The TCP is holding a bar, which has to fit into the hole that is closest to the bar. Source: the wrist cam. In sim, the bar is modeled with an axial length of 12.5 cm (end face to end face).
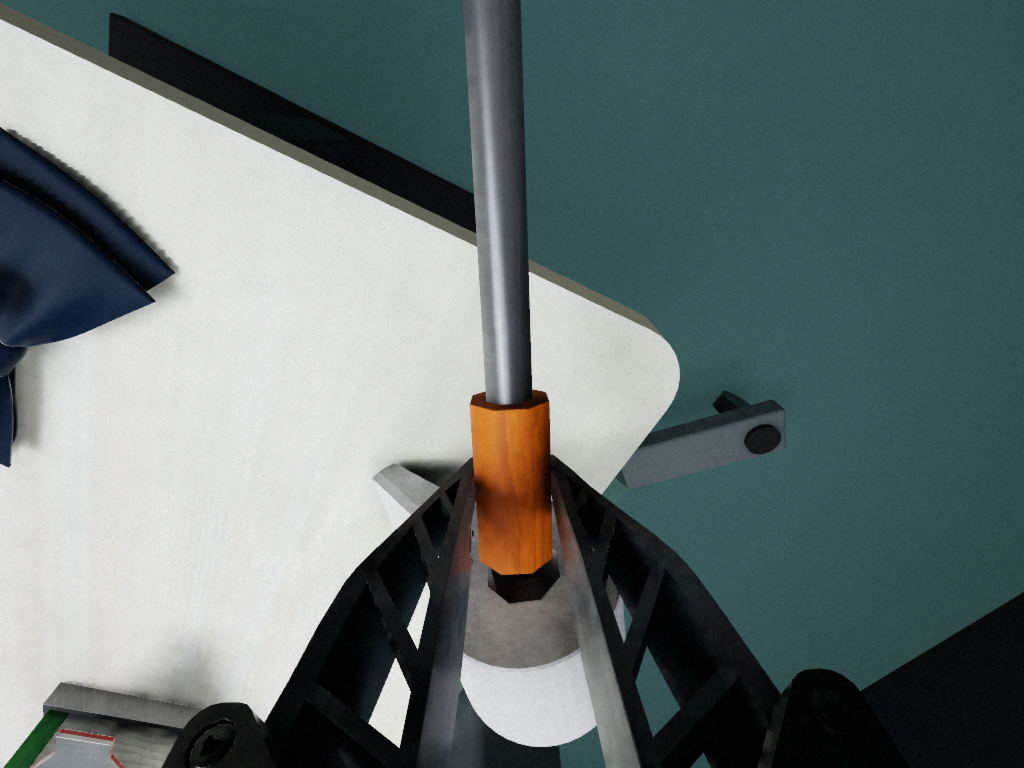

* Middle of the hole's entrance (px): [522, 568]
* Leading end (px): [516, 551]
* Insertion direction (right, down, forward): [0.17, 0.85, 0.49]
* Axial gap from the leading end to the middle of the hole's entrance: 15 mm
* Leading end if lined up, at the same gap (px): [513, 530]
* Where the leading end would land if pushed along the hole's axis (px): [525, 589]
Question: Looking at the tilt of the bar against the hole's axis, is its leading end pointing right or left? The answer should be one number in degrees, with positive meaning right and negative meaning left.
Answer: -10
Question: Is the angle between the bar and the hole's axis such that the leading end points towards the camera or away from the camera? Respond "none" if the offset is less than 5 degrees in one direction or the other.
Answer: Towards
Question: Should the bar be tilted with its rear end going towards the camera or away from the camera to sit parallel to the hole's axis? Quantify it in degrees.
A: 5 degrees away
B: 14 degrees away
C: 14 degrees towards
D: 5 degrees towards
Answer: C
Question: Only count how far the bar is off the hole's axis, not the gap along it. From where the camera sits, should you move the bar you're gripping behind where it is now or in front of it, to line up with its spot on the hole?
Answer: Behind
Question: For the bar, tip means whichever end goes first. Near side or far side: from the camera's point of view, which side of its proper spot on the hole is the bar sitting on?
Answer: Near side
